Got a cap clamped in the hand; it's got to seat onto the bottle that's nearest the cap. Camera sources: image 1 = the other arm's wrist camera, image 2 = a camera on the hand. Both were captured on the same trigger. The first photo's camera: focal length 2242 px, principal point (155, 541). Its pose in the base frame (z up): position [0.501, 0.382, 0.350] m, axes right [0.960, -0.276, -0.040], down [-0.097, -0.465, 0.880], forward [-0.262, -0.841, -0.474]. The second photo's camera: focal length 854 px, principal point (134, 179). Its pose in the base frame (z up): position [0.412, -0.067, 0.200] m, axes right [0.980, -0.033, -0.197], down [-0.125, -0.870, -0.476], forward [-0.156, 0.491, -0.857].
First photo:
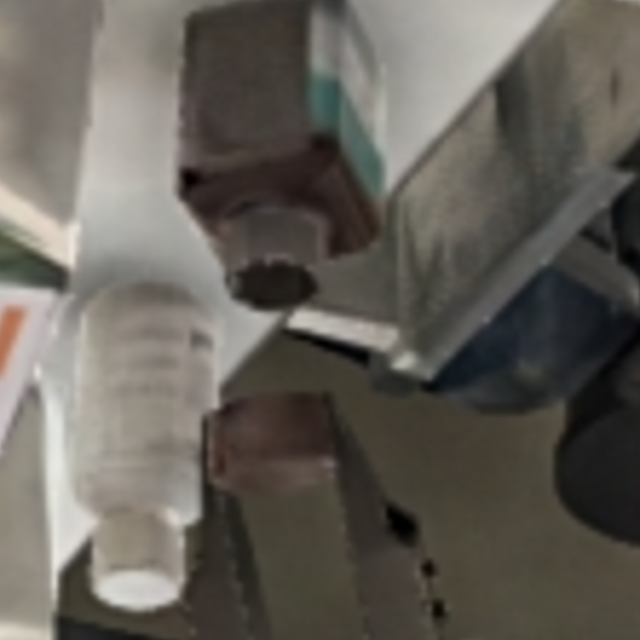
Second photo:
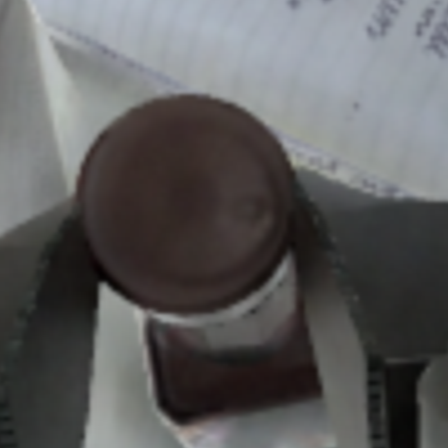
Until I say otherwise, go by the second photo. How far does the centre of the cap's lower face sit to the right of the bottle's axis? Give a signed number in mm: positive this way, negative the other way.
-3.1
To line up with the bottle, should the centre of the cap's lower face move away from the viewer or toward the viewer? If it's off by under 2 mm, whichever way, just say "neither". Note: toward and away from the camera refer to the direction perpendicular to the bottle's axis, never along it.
Away
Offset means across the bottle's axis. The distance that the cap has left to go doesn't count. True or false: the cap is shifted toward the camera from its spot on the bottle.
True
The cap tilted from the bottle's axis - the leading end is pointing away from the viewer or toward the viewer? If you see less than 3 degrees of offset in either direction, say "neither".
Away
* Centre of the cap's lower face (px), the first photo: (270, 411)
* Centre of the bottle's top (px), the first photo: (275, 285)
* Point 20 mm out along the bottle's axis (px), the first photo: (274, 362)
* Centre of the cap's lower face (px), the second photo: (194, 224)
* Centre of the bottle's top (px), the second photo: (227, 264)
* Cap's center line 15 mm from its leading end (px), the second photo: (186, 198)
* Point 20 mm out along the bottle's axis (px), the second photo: (213, 211)
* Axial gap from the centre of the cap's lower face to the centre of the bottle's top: 28.4 mm
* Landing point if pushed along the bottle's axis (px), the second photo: (218, 298)
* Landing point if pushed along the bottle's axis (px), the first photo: (272, 301)
